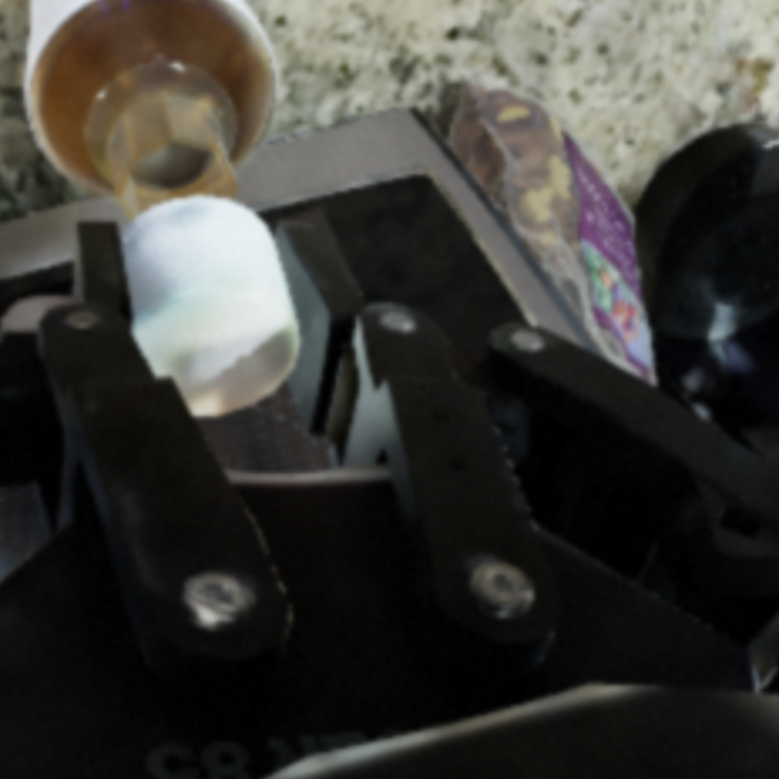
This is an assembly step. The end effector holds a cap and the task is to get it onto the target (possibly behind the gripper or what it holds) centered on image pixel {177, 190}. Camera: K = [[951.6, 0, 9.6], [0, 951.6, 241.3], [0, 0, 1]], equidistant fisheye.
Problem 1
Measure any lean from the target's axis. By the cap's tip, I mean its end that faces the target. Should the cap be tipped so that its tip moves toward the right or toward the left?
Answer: Its tip should move toward the left.
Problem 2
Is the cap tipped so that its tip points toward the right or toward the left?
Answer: Its tip points toward the right.
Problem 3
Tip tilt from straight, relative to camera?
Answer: 8° toward the camera.
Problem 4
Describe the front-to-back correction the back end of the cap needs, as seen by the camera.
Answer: Leaning toward the camera
